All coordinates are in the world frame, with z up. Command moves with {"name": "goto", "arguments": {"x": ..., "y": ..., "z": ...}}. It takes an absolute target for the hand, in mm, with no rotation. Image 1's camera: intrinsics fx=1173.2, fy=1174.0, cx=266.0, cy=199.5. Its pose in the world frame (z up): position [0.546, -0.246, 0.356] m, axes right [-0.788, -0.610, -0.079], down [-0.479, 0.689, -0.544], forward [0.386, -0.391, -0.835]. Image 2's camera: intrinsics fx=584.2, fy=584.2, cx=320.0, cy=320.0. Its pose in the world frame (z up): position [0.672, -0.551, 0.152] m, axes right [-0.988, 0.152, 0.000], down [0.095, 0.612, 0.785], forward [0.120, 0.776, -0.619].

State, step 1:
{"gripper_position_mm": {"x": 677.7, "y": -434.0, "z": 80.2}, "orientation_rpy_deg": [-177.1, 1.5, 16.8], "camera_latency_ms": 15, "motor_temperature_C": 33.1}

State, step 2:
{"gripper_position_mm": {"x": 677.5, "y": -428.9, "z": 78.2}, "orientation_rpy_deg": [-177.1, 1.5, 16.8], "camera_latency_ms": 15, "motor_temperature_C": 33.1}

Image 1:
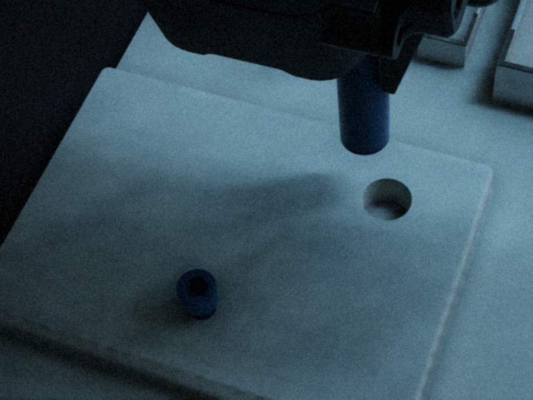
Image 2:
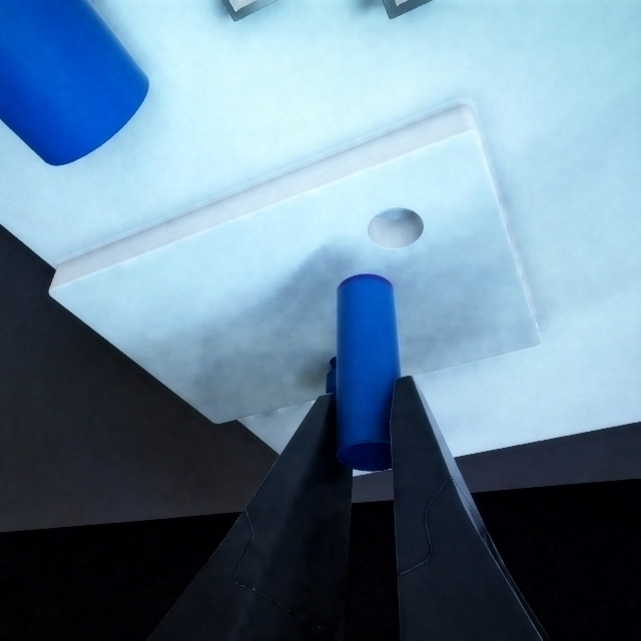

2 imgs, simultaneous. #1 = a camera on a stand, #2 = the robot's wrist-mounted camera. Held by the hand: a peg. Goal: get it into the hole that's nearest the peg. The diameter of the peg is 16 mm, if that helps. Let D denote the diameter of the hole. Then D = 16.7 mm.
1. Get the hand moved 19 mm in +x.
{"name": "goto", "arguments": {"x": 696.5, "y": -428.9, "z": 78.2}}

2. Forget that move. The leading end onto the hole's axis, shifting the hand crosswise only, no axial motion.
{"name": "goto", "arguments": {"x": 667.2, "y": -426.7, "z": 78.2}}

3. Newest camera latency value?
15 ms

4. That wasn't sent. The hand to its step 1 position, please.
{"name": "goto", "arguments": {"x": 677.7, "y": -434.0, "z": 80.2}}
